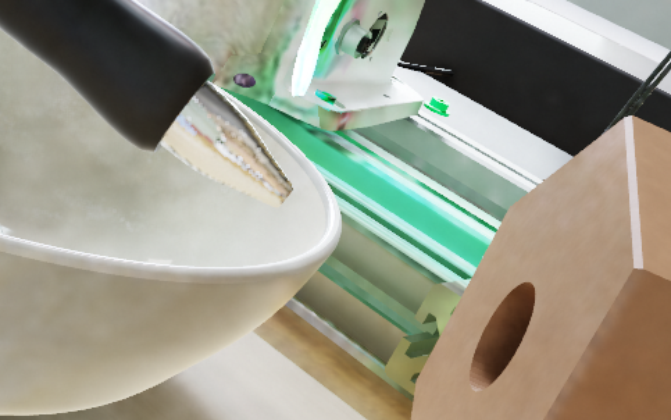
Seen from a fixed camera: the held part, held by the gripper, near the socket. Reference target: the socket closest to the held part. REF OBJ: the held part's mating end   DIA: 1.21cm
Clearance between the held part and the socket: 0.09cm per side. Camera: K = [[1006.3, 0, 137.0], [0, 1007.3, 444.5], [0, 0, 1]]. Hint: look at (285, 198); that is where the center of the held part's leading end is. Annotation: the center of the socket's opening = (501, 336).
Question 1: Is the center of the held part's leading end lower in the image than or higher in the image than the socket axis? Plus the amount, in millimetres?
Higher, 4.5 mm
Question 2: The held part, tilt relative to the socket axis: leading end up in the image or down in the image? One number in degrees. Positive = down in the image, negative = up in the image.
16
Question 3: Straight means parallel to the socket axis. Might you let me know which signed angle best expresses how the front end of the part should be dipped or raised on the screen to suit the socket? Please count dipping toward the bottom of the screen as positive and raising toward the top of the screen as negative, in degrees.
-16°
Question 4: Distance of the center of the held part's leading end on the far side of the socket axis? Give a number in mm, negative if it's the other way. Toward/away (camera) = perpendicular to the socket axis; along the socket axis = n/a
-8.9
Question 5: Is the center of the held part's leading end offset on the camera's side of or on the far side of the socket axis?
Camera's side
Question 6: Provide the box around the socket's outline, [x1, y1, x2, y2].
[469, 281, 535, 390]
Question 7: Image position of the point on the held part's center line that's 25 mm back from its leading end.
(103, 45)
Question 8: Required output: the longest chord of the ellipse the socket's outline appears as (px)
121 px
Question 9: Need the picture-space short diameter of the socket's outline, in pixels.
38 px
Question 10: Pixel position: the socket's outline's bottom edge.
(473, 390)
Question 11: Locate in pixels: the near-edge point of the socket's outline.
(519, 346)
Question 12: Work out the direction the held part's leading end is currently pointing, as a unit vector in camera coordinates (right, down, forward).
[0.78, 0.63, 0.08]
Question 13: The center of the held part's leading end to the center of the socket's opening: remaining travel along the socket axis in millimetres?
30.6 mm
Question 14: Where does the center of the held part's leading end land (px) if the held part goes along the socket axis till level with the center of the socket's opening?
(544, 310)
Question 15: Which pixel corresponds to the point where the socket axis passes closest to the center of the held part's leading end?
(263, 234)
